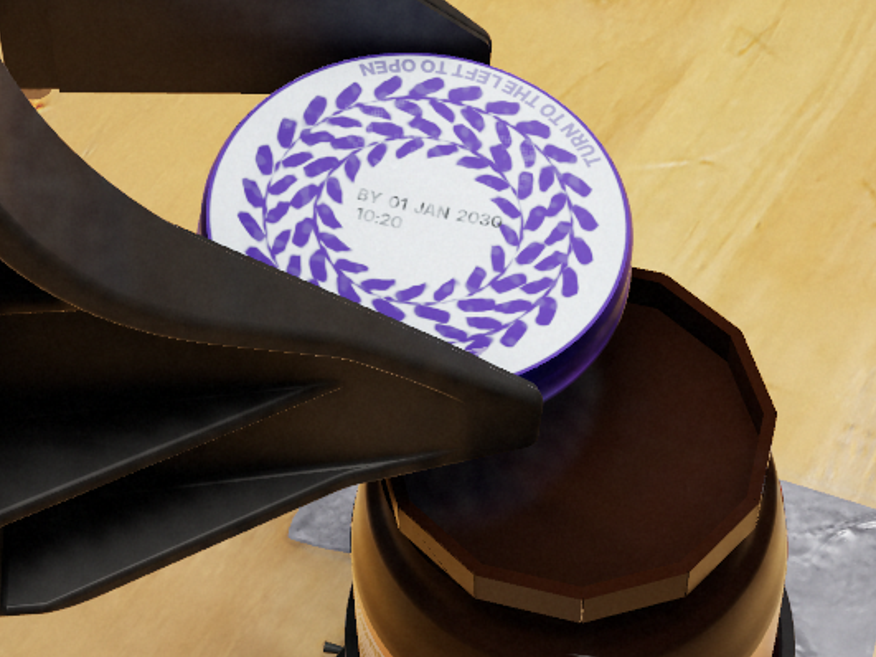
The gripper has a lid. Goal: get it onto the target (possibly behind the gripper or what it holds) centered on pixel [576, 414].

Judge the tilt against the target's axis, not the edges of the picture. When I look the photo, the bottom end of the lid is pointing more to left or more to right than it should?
left

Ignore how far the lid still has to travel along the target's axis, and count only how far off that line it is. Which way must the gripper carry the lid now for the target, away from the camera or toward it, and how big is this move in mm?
Toward the camera, 23.0 mm.

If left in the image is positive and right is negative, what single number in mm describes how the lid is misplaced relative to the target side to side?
+24.2 mm
